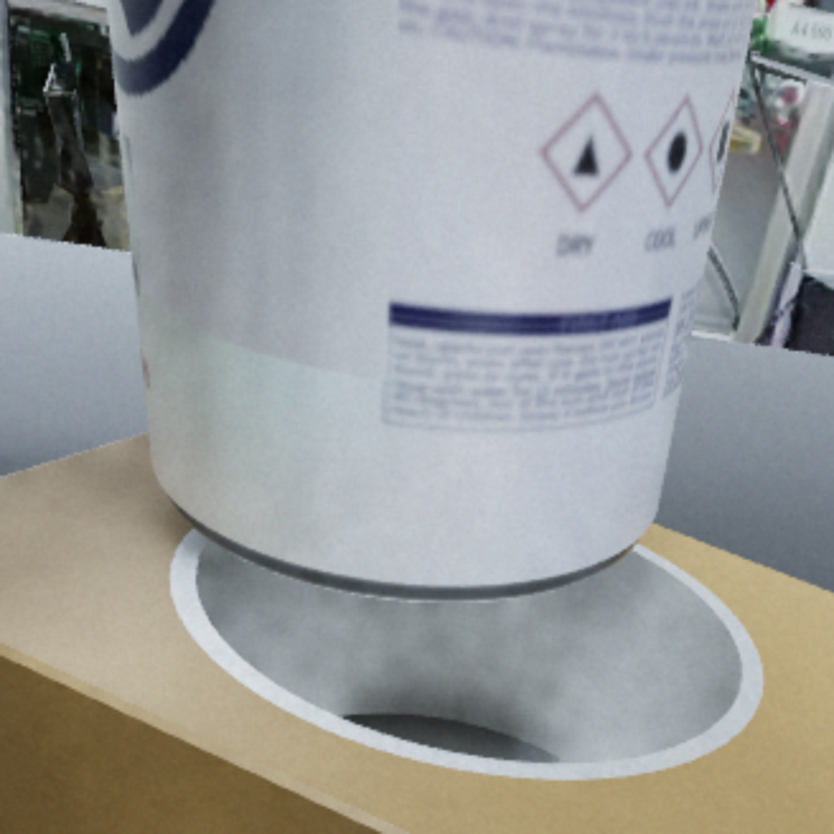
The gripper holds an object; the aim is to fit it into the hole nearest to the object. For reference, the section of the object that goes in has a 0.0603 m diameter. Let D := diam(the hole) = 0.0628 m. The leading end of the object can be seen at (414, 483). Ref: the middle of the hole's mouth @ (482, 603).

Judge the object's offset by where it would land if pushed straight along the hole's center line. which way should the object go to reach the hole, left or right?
right
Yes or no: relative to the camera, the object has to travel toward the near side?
Yes
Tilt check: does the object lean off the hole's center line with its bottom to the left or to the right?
Right
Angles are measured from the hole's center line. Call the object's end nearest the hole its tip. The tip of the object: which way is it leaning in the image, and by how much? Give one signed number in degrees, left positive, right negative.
-5°
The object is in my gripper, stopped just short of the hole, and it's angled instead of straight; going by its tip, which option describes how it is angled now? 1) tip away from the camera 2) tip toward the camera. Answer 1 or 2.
1
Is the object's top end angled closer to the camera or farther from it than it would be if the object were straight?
It's angled closer to the camera.
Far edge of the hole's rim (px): (492, 500)
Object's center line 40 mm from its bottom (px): (432, 116)
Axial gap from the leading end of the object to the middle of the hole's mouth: 5.9 mm
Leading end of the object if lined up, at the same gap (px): (491, 557)
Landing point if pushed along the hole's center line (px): (407, 526)
